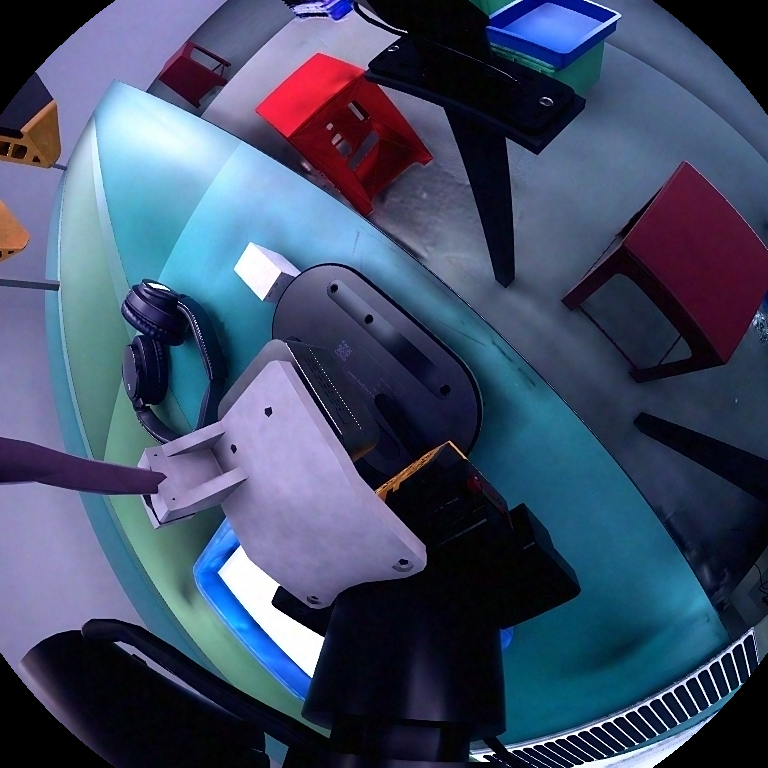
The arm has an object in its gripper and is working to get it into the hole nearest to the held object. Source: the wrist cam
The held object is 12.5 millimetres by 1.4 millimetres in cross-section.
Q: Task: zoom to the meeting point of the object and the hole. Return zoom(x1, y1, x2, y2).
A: zoom(220, 240, 470, 490)
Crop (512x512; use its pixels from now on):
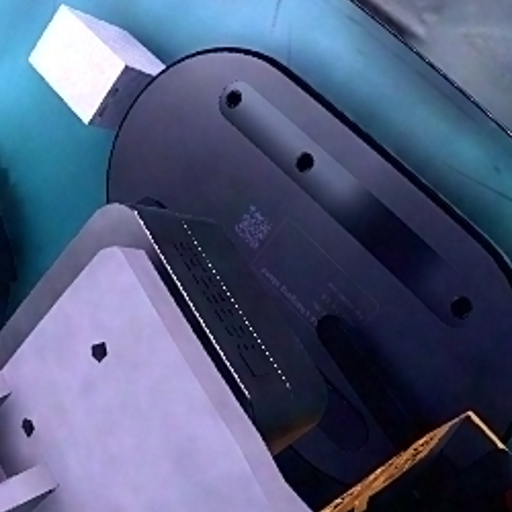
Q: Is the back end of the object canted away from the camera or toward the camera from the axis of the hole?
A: away
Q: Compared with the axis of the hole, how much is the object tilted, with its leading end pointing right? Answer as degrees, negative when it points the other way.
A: 9
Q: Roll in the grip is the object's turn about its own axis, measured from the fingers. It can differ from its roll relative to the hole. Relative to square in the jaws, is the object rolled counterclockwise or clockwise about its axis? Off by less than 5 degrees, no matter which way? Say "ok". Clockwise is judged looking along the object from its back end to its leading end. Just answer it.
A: counterclockwise
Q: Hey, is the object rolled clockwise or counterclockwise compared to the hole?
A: counterclockwise
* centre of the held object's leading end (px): (320,318)
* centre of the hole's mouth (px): (108,103)
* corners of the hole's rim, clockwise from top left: (115,88), (119,89), (100,118), (96,117)
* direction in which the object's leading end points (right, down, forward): [-0.57, -0.79, 0.22]
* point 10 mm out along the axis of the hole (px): (122,117)
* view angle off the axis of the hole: 49 degrees
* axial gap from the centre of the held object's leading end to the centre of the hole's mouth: 115.9 mm
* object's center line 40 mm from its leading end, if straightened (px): (415,412)
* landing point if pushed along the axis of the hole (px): (108,102)
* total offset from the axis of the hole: 0.5 mm
